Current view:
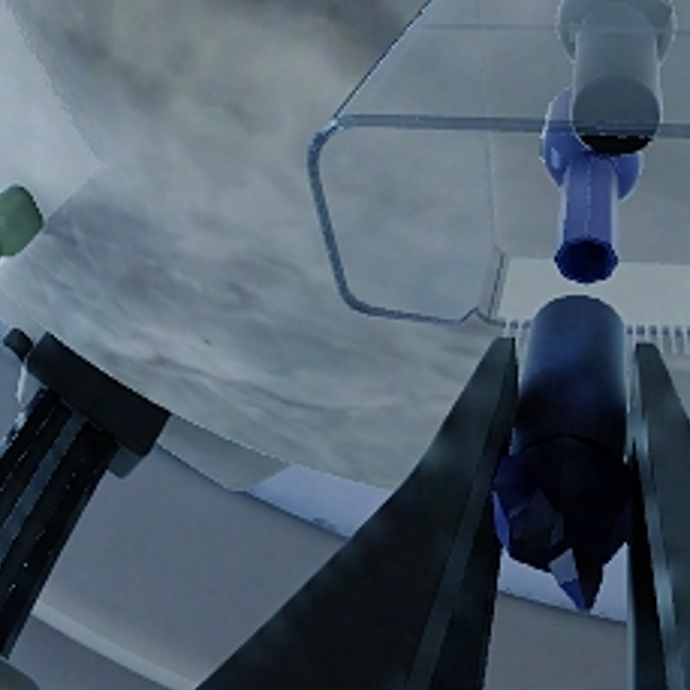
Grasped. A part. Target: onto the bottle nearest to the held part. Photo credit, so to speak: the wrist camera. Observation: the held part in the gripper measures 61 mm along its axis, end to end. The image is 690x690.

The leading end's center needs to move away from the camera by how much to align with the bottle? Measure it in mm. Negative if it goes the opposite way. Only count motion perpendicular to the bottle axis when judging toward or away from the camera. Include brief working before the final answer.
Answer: Leading end at (577, 336), bottle at (586, 261)
Gap along the axis ≈ 27.9 mm
Pushed straight on, it lands at (584, 251)
Its miss has a component of 9.3 px toward the camera
Scale that way ≈ 3.14 px/mm
Offset = 9.3 / 3.14 = 3.0 mm
=> 3.0
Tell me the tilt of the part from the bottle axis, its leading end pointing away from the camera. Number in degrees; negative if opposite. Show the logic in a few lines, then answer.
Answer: If it were straight, the part would be seen about 47° from end-on
It's seen about 34° from end-on
Its back end leans 47 - 34 = 13° toward the camera, so its leading end points away from the camera
=> 13
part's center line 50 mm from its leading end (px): (561, 520)
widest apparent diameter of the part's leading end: 98 px
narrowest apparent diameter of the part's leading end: 81 px
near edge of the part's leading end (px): (581, 293)
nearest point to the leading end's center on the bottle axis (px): (579, 346)
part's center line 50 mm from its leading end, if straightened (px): (556, 558)
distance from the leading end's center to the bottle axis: 3.0 mm
